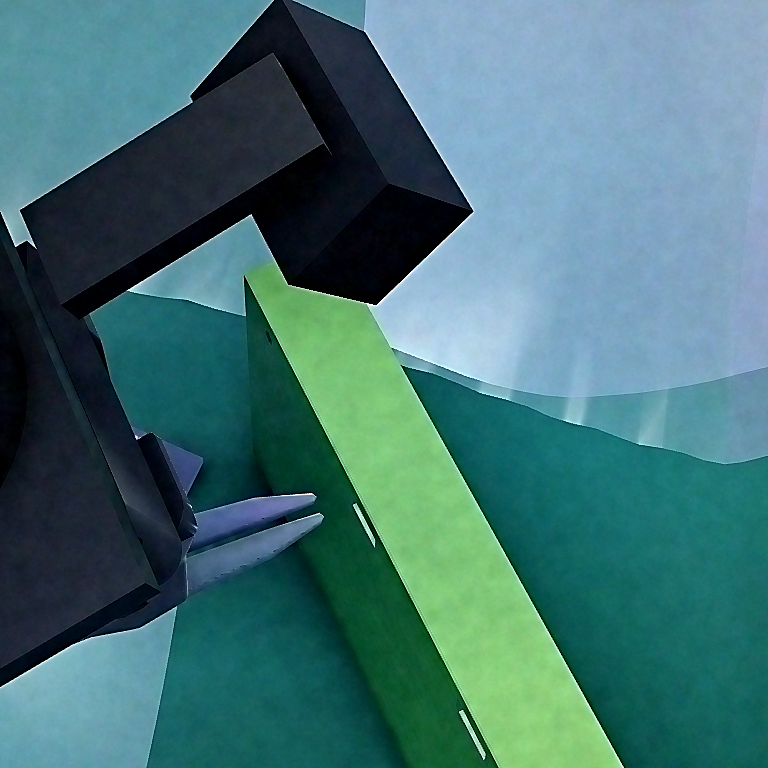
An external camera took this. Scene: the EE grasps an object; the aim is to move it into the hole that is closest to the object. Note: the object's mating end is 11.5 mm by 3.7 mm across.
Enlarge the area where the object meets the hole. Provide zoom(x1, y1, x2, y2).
zoom(120, 370, 410, 660)
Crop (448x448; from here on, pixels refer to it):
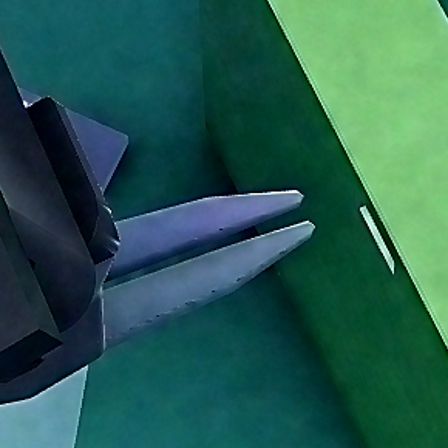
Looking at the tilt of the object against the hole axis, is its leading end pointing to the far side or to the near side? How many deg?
4° to the far side
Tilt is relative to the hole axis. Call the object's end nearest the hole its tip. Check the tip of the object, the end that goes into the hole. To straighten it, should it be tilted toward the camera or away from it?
Toward the camera
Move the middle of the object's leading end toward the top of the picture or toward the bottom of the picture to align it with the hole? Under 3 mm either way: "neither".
Down
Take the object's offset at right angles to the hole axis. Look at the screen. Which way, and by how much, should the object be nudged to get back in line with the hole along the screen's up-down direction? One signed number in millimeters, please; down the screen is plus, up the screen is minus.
+7.2 mm
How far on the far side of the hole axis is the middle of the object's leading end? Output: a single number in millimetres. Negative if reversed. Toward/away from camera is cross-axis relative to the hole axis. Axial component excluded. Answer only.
0.4
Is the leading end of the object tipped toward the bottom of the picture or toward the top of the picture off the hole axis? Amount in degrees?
2° down
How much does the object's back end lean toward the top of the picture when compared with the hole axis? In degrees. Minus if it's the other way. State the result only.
2
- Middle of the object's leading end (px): (310, 210)
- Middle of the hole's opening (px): (376, 235)
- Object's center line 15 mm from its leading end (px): (219, 243)
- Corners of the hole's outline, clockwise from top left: (360, 195), (394, 262), (393, 274), (359, 208)
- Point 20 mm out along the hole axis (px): (255, 284)
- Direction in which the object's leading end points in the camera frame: [0.90, -0.31, 0.33]
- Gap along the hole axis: 8.0 mm
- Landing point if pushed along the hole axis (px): (358, 191)
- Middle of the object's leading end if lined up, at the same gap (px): (328, 254)
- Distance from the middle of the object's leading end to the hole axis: 7.2 mm
